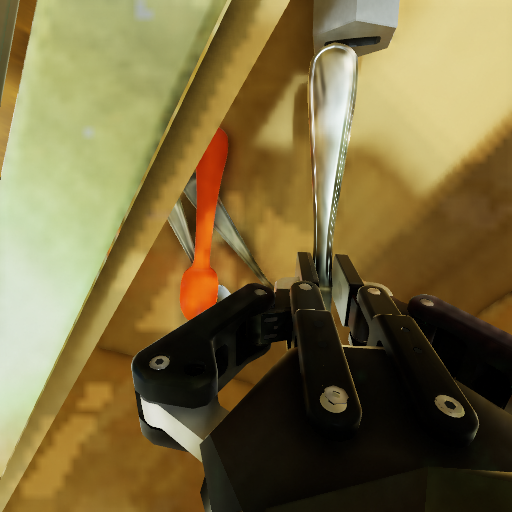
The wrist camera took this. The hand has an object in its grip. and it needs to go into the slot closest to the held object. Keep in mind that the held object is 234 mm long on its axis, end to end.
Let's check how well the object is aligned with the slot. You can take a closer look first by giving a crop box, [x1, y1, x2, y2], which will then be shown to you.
[190, 0, 480, 290]
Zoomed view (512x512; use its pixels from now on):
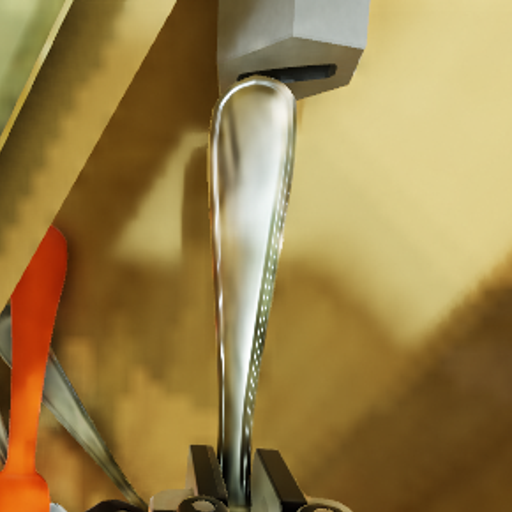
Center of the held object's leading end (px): (255, 79)
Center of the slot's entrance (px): (285, 75)
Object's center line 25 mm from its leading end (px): (249, 183)
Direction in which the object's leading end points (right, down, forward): [0.01, -0.98, -0.22]
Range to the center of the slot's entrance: 18.4 cm
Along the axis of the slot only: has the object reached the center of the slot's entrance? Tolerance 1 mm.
No
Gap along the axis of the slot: 3 mm
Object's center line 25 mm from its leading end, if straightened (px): (251, 183)
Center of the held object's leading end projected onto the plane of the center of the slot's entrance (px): (256, 66)
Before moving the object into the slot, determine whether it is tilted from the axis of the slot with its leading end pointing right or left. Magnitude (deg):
1° right
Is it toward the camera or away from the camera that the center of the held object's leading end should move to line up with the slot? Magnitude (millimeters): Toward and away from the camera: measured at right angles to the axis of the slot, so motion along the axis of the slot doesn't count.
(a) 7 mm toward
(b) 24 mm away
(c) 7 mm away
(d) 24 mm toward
c
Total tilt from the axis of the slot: 1°
